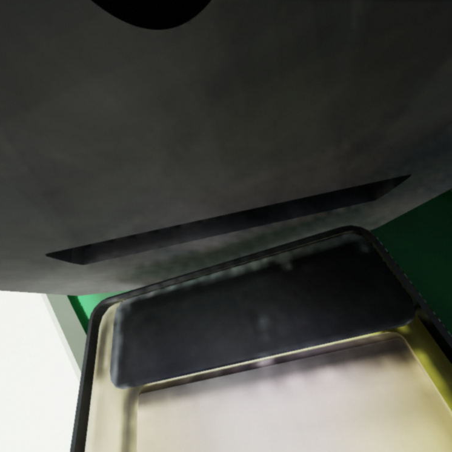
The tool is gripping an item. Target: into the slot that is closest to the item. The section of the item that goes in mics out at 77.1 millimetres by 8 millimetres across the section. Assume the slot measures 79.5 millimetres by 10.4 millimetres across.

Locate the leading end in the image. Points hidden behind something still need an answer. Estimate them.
(217, 268)

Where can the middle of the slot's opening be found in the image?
(234, 223)

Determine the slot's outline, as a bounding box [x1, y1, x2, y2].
[41, 173, 414, 265]

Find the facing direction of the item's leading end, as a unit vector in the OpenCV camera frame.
[-0.21, -0.84, 0.50]

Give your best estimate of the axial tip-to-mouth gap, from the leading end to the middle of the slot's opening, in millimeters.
6.8

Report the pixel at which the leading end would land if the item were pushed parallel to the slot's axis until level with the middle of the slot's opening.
(212, 246)

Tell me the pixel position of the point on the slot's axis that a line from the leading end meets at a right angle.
(241, 250)

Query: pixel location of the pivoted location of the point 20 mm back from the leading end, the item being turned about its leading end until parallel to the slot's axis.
(234, 349)

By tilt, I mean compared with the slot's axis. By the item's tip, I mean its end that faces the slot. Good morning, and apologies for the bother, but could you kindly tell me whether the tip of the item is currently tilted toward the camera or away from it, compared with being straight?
Away

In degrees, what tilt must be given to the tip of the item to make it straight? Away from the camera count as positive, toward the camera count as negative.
-7°

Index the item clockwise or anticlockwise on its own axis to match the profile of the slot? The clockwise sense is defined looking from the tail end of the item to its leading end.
clockwise

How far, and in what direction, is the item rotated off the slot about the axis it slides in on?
11 degrees counterclockwise

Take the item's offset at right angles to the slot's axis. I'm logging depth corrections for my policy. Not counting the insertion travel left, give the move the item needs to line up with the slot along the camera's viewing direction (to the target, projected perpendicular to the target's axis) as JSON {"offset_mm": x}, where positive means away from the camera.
{"offset_mm": -12.6}

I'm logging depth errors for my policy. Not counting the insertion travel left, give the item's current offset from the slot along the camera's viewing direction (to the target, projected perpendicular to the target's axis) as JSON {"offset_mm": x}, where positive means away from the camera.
{"offset_mm": 12.6}
